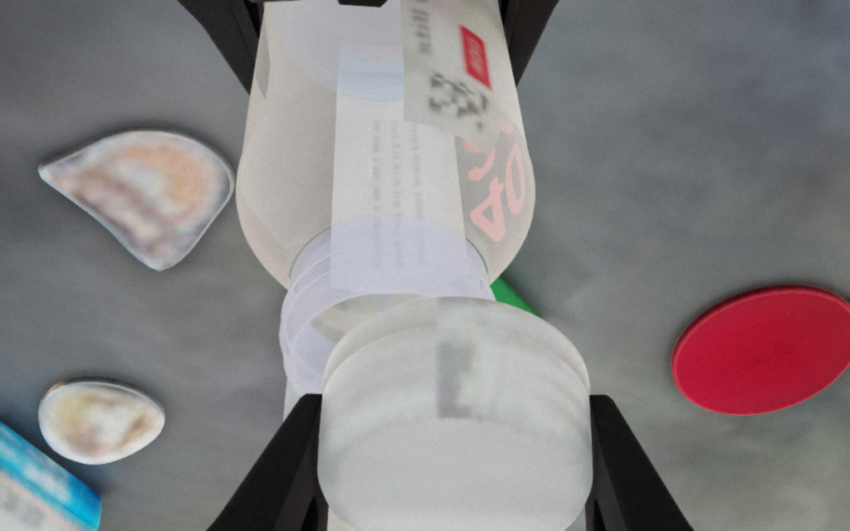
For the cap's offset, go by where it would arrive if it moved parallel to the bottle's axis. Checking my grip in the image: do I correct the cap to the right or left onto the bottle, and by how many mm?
Left, 10.2 mm
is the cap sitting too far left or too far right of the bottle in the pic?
too far right
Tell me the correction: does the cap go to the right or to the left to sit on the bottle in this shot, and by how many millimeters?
To the left, 10.2 millimeters
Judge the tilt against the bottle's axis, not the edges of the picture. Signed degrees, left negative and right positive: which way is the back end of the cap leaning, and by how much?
-5°
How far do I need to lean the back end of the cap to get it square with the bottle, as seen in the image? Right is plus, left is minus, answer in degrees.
5°
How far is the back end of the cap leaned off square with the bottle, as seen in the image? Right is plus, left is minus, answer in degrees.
-5°
